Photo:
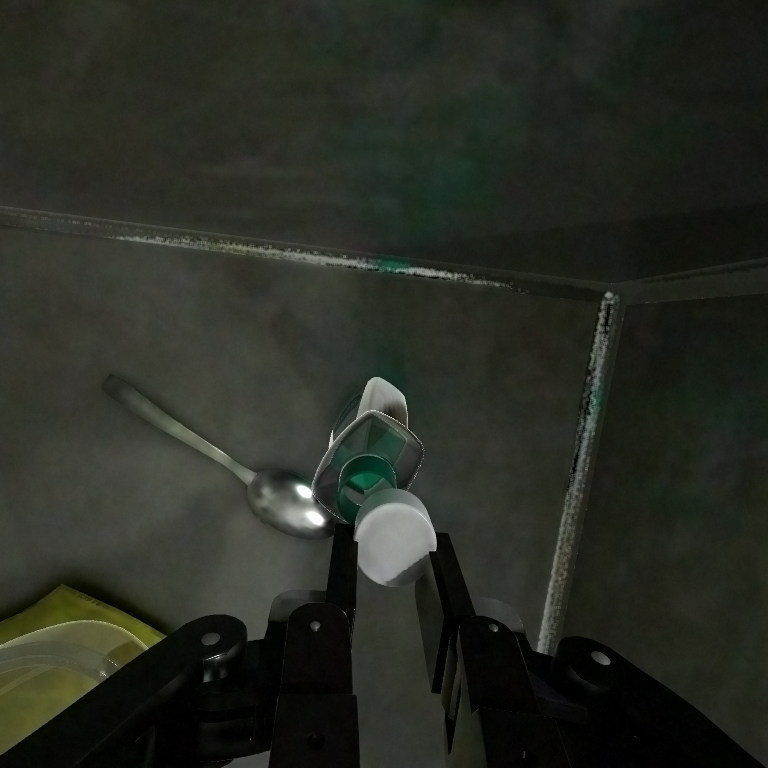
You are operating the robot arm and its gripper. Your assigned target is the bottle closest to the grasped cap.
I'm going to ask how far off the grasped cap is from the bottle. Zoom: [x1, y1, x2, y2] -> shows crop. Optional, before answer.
[290, 420, 470, 600]
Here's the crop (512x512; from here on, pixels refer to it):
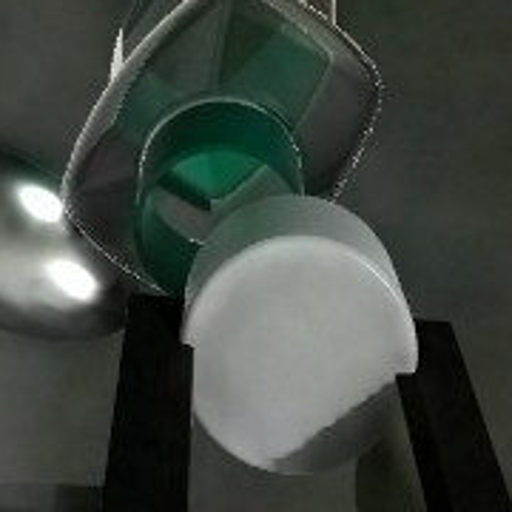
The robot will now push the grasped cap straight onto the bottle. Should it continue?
No. Tilt the grasped cap's back end 10° away from the camera, pivoting on its leading end. Move the grasped cap 8 mm left and 5 mm towards the camera. Then slide it straight on.
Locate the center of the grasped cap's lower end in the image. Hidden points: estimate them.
(291, 301)
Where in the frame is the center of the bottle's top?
(221, 227)
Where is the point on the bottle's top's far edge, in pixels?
(225, 310)
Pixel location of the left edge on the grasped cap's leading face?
(185, 307)
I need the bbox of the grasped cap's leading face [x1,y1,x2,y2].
[186, 194, 397, 407]
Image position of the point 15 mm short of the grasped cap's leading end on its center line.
(296, 346)
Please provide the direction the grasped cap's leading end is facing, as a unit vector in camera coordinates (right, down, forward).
[-0.01, 0.01, 1.00]
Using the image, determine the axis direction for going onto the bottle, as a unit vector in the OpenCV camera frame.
[-0.03, -0.16, 0.99]
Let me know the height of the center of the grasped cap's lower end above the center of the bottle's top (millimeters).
8 mm
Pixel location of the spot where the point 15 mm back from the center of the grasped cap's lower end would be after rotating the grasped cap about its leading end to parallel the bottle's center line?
(299, 370)
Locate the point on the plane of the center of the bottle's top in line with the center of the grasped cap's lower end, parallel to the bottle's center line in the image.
(288, 267)
